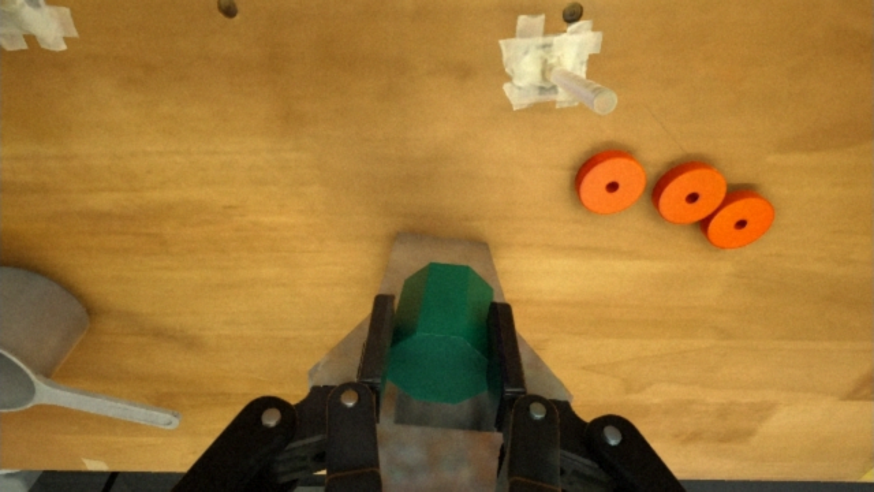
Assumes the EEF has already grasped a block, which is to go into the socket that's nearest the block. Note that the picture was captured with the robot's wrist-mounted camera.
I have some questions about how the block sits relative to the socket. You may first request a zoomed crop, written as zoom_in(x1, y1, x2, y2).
zoom_in(280, 230, 540, 490)
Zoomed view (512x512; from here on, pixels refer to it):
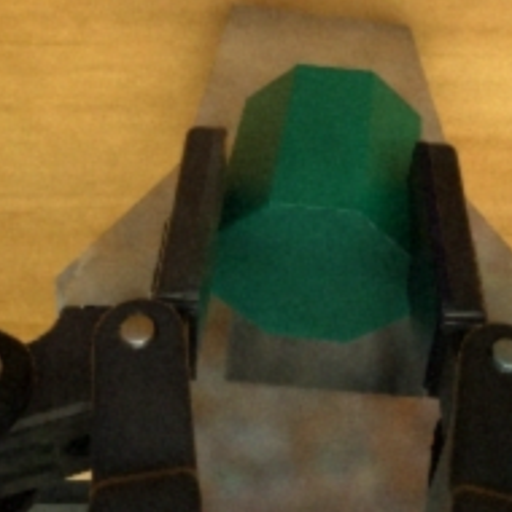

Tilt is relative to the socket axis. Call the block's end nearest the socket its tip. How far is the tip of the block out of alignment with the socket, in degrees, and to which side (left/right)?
7 degrees, right

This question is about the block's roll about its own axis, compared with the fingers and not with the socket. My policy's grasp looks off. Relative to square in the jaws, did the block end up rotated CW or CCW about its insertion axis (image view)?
CW

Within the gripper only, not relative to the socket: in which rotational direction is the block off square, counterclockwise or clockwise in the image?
Clockwise

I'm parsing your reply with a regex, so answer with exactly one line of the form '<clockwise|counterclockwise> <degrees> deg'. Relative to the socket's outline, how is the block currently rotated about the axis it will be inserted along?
clockwise 6 deg

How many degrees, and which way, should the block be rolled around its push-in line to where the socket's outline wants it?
6° counterclockwise.

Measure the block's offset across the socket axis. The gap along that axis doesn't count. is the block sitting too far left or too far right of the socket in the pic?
too far left

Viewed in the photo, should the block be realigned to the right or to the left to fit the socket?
Right
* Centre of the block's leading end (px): (317, 260)
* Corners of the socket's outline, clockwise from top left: (239, 219), (407, 237), (424, 398), (224, 381)
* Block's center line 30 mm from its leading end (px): (323, 158)
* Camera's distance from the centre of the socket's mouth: 19.4 cm
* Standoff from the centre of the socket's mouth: 13.6 mm
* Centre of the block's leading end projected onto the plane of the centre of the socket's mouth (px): (308, 299)
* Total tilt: 7 degrees
